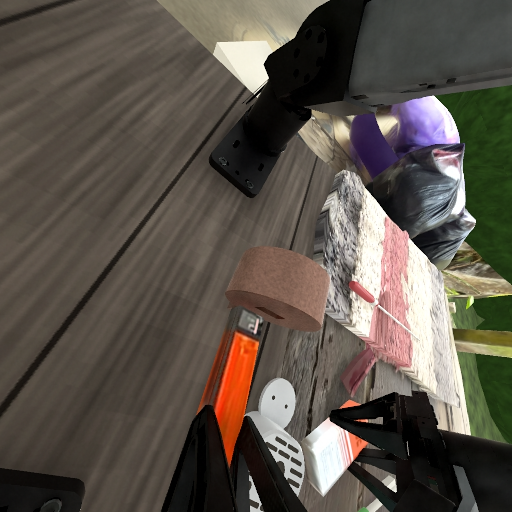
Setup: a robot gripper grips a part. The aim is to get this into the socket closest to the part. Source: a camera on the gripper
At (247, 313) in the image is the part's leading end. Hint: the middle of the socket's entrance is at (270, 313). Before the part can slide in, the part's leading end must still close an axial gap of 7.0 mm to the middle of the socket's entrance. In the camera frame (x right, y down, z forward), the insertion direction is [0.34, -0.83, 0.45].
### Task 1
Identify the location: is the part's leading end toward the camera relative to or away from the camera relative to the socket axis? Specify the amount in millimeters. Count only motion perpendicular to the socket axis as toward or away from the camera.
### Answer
Hard to tell from this view: probably between 15.0 mm toward and 0.0 mm. A closer look or another angle would help.
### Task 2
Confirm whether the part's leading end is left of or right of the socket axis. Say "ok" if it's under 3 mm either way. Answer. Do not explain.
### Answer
left
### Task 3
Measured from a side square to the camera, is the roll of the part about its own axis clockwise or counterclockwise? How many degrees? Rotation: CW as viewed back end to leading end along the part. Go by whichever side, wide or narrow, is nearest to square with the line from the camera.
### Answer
clockwise, 31 deg
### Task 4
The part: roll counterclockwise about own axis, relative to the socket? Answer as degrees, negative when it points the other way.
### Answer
-1
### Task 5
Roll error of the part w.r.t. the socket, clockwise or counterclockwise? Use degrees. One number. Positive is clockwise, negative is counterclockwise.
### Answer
+1
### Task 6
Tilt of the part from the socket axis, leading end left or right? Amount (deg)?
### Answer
left, 6 deg
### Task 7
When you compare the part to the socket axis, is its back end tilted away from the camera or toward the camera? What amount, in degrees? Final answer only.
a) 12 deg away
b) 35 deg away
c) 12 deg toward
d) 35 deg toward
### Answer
c
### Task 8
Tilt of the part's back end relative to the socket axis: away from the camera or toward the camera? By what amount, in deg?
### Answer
toward, 12 deg
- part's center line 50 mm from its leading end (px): (225, 395)
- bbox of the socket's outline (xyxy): [254, 306, 286, 319]
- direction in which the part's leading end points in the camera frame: [0.22, -0.75, 0.63]
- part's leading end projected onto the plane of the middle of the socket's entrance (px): (251, 304)
